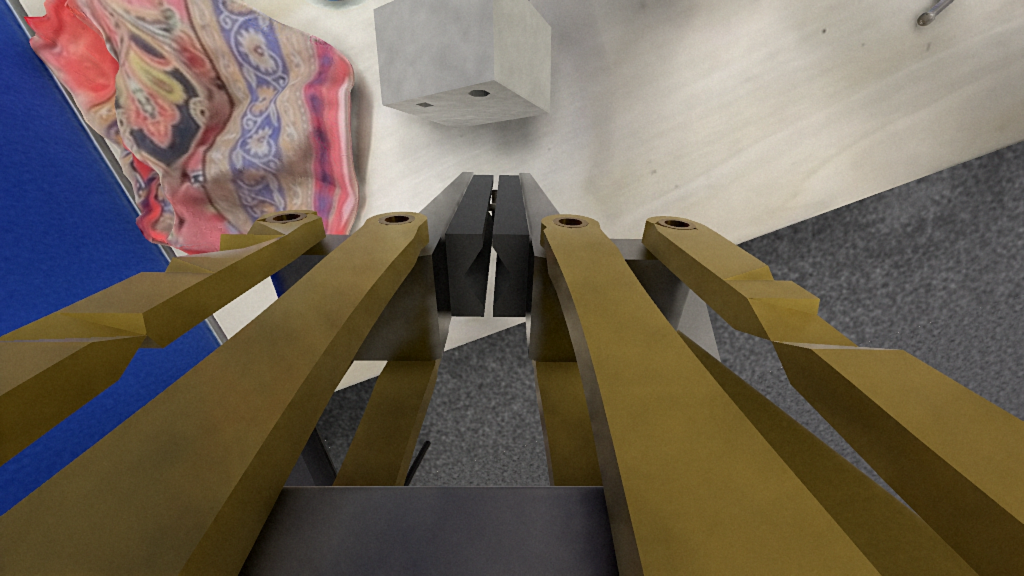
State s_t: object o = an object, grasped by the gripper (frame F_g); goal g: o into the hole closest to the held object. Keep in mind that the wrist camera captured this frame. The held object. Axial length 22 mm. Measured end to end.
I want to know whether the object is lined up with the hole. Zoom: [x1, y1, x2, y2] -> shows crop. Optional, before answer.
[390, 60, 560, 230]
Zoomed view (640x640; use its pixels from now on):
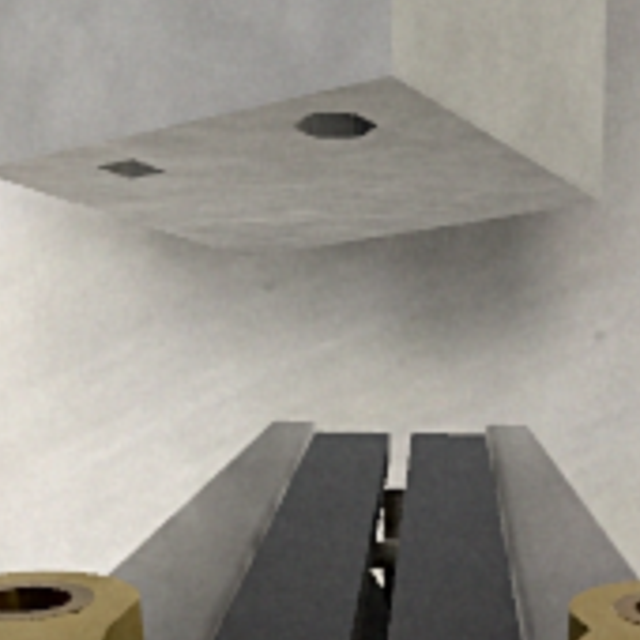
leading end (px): [397, 488]
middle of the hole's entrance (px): [335, 126]
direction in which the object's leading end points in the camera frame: [0.00, -0.98, -0.19]
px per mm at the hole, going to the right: 10.1
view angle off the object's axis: 84°
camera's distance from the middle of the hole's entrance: 14.4 cm
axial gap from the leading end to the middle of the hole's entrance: 34.7 mm
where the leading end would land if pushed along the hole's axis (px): [389, 119]
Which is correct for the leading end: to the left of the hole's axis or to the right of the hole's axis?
right
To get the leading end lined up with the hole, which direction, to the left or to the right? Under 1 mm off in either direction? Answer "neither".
left
